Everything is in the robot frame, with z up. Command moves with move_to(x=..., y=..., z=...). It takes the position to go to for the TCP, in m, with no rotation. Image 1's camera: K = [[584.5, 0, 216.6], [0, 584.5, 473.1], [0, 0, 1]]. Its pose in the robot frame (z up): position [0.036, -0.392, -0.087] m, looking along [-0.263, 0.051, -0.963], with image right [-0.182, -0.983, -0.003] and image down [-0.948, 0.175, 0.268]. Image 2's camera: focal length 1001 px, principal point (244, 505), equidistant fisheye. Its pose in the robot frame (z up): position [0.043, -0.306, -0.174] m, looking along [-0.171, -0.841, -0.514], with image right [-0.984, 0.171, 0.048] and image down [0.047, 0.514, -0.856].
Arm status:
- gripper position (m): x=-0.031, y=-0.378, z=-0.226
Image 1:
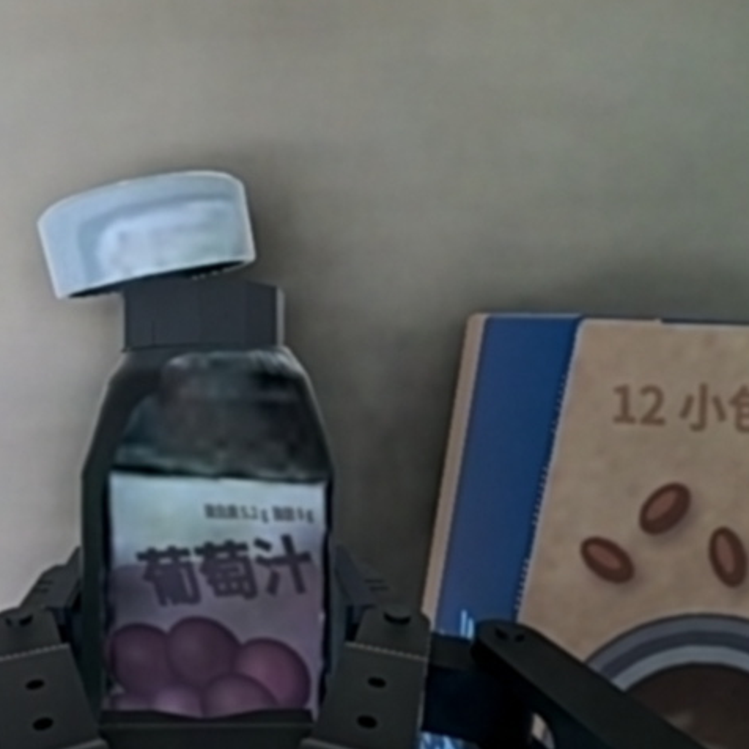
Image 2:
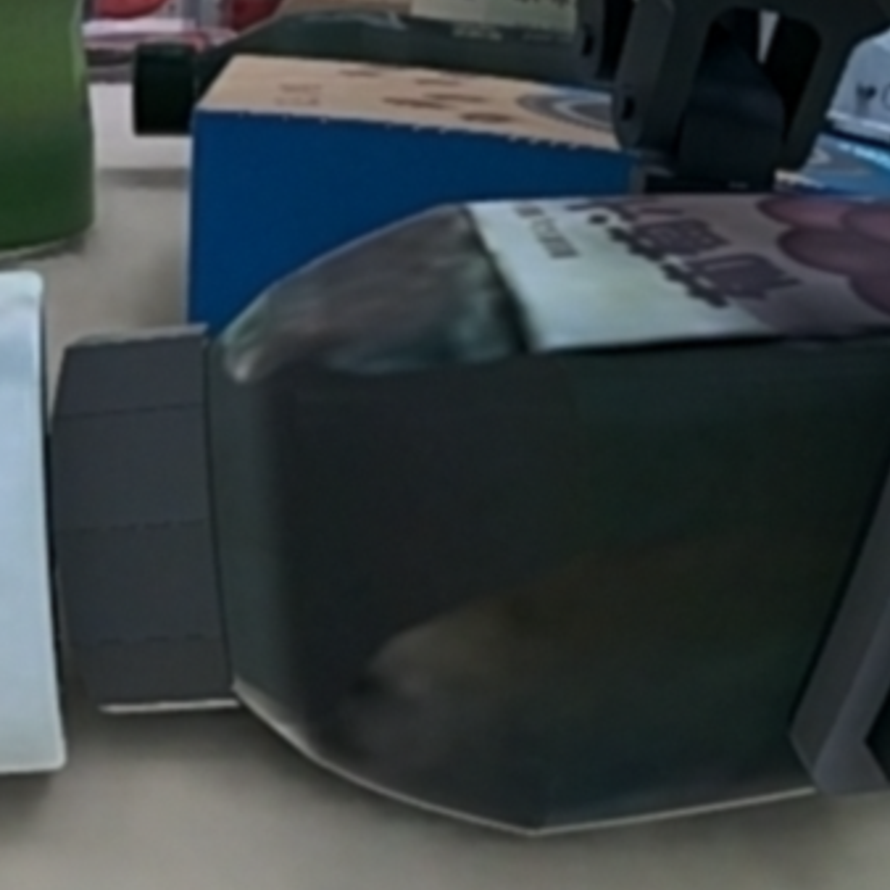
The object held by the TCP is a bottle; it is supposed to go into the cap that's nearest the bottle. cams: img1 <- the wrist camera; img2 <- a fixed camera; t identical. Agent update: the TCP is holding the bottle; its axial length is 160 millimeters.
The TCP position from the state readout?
x=-0.031, y=-0.378, z=-0.226
